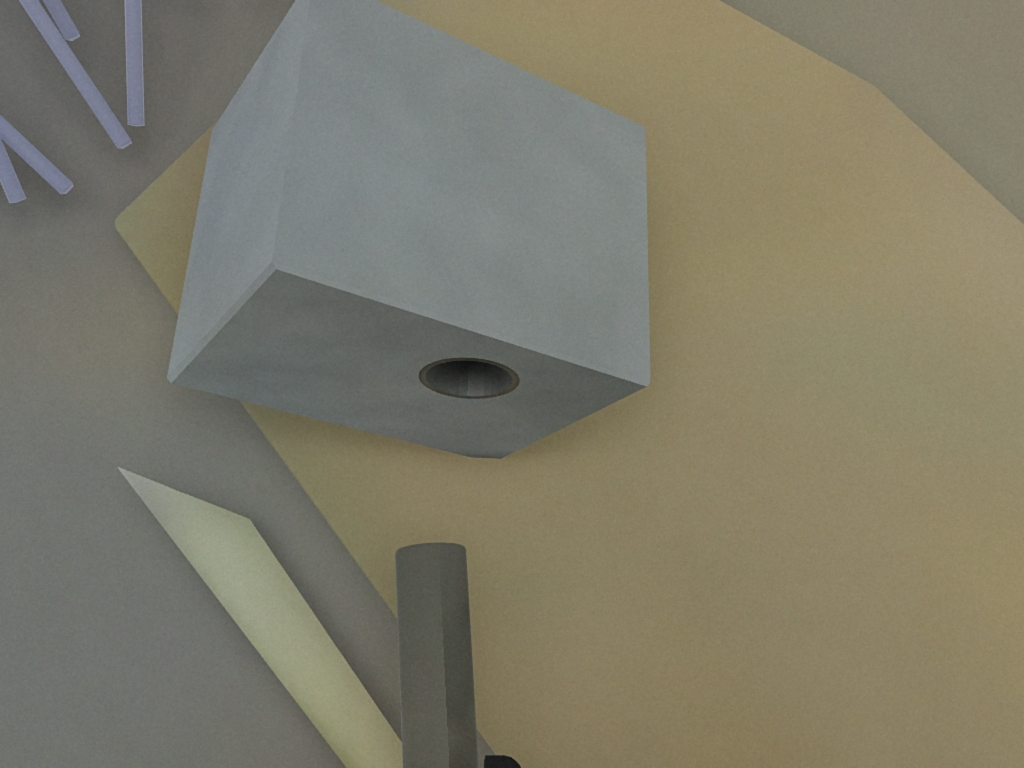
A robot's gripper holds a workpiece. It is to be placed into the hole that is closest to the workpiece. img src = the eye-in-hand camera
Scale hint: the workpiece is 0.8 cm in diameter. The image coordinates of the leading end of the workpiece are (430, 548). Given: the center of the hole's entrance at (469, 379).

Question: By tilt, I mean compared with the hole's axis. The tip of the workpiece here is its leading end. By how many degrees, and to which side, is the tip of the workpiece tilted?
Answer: 6.5° to the left
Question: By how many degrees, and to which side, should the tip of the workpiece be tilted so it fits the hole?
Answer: 6.5° to the right
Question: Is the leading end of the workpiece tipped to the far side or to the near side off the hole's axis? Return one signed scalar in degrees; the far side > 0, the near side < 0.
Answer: -4.8
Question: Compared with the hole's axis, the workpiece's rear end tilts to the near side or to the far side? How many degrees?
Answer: 4.8 degrees to the far side
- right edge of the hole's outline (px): (512, 381)
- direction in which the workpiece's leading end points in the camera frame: [-0.07, -0.95, 0.32]
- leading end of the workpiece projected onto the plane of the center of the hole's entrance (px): (441, 378)
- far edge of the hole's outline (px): (467, 396)
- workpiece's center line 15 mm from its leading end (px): (437, 686)
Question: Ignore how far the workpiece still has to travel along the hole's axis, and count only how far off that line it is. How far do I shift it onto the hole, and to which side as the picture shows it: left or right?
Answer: 3.3 mm to the right
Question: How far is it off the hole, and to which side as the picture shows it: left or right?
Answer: 3.3 mm to the left
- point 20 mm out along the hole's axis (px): (460, 540)
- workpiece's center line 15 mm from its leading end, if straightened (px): (421, 685)
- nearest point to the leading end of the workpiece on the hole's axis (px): (459, 549)
